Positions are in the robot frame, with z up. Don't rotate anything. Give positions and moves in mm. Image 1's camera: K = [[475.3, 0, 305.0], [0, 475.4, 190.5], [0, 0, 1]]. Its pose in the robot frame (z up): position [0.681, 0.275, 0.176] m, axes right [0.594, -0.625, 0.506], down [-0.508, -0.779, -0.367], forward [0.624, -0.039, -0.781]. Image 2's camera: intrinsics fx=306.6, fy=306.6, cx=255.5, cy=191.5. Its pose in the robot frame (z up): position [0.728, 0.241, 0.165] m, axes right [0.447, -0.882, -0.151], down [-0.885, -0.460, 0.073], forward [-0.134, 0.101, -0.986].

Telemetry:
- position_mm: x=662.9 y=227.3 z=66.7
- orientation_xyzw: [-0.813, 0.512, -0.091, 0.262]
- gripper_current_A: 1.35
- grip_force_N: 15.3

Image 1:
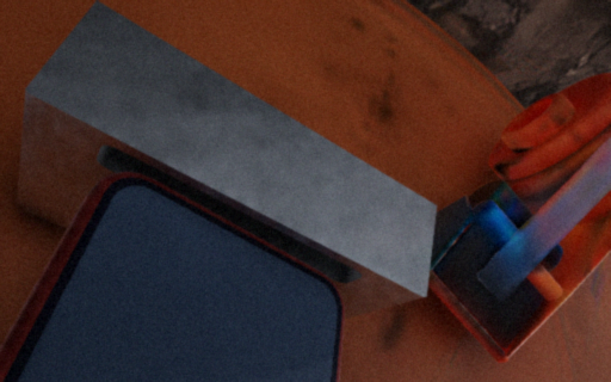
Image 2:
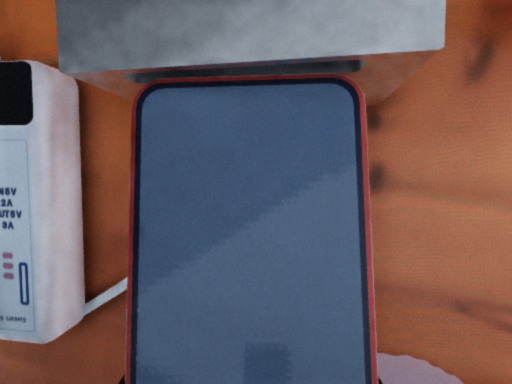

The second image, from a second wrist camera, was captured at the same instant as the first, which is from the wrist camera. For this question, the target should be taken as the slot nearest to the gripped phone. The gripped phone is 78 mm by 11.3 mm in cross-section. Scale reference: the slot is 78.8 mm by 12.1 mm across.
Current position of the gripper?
x=662.9 y=227.3 z=66.7

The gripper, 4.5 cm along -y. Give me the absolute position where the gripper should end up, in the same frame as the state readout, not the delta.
x=662.9 y=182.3 z=66.7

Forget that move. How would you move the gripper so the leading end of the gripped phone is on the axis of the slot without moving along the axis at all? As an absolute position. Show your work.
Now at x=662.9 y=227.3 z=66.7
Move by x=-0.8 y=1.6 z=5.0
x: 662.9 - 0.8 = 662.1
y: 227.3 + 1.6 = 228.9
z: 66.7 + 5.0 = 71.7
Final answer: x=662.1 y=228.9 z=71.7
